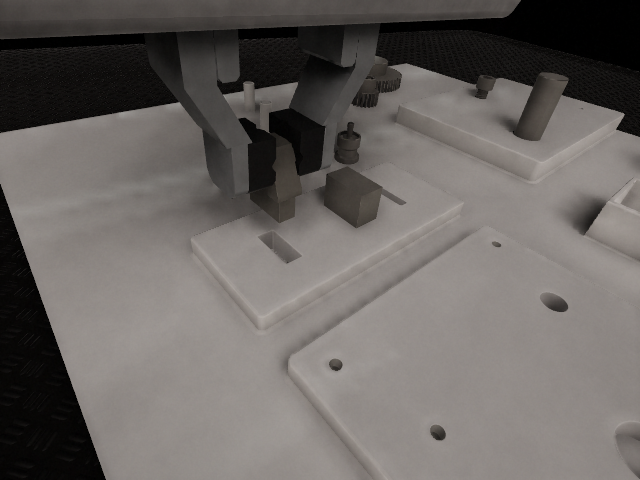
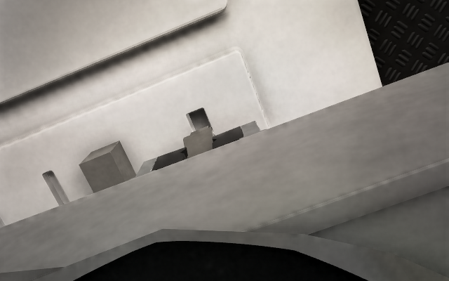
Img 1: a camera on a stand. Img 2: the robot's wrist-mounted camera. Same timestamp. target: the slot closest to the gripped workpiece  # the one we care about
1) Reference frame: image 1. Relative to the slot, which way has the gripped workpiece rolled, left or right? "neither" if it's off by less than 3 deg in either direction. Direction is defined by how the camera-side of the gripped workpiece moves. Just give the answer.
neither
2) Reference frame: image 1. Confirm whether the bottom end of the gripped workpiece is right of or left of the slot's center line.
Left
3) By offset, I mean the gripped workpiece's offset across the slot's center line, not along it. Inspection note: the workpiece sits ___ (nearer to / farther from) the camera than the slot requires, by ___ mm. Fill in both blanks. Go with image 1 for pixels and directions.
Farther from, 3 mm
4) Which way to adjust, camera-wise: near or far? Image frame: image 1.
Near.
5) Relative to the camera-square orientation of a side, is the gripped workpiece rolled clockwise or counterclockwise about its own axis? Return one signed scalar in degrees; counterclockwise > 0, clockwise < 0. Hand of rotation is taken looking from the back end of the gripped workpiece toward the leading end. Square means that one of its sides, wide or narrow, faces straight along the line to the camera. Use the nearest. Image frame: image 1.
+35
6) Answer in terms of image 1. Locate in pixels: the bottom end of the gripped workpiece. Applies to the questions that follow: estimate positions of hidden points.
(271, 207)
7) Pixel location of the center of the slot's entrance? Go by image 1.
(279, 245)
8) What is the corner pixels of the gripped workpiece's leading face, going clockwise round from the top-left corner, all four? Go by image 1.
(249, 199), (265, 193), (294, 216), (279, 223)
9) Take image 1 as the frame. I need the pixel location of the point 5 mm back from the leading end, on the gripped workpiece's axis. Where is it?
(271, 195)
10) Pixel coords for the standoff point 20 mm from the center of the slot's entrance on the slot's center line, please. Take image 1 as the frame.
(279, 202)
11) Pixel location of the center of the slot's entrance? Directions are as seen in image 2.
(203, 133)
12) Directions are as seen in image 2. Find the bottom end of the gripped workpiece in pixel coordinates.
(209, 152)
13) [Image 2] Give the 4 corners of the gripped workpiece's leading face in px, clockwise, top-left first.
(190, 132), (208, 125), (227, 170), (210, 177)
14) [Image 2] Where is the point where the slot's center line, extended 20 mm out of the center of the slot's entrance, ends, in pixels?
(203, 147)
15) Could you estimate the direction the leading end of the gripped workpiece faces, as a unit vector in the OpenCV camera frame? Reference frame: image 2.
[-0.04, -0.26, 0.96]
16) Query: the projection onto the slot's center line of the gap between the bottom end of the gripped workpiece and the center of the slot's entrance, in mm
16 mm
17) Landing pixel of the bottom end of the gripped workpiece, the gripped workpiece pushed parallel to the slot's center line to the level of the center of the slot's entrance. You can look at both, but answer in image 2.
(208, 140)
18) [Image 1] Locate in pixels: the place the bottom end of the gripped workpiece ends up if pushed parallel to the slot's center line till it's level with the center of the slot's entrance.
(272, 241)
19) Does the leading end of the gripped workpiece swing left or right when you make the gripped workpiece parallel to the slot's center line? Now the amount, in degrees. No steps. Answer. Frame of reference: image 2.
0 deg
